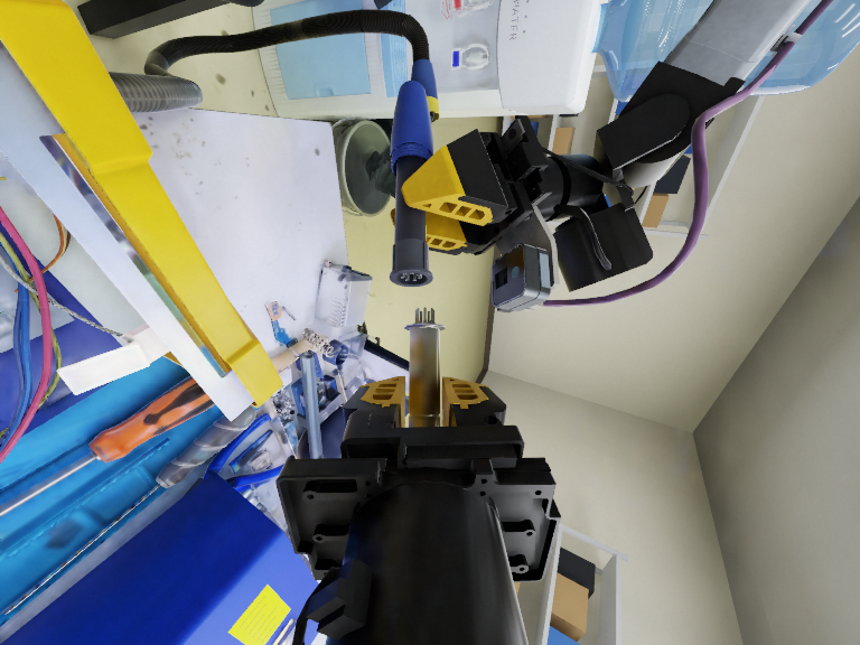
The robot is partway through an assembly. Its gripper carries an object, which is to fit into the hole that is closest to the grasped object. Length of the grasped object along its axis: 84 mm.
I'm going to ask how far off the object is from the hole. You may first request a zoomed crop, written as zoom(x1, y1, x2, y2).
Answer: zoom(350, 240, 500, 390)
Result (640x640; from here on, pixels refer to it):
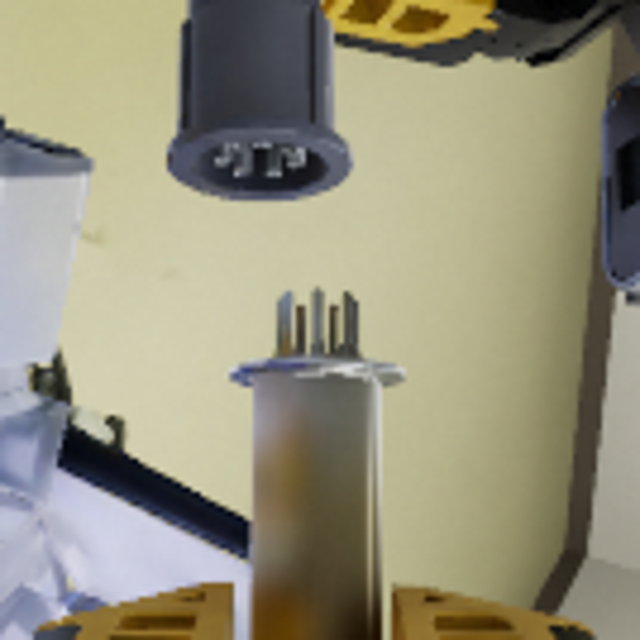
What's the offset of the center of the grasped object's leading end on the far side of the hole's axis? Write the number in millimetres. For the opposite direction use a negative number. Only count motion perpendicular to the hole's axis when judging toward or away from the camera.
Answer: 10
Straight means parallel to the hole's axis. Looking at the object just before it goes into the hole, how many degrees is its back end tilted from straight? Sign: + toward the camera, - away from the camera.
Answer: -4°
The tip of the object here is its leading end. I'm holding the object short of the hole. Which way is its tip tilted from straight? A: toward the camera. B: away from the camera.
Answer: A
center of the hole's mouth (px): (259, 169)
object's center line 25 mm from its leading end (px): (316, 447)
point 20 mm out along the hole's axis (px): (258, 288)
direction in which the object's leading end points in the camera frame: [0.00, -0.98, 0.18]
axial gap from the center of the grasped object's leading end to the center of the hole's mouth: 18 mm
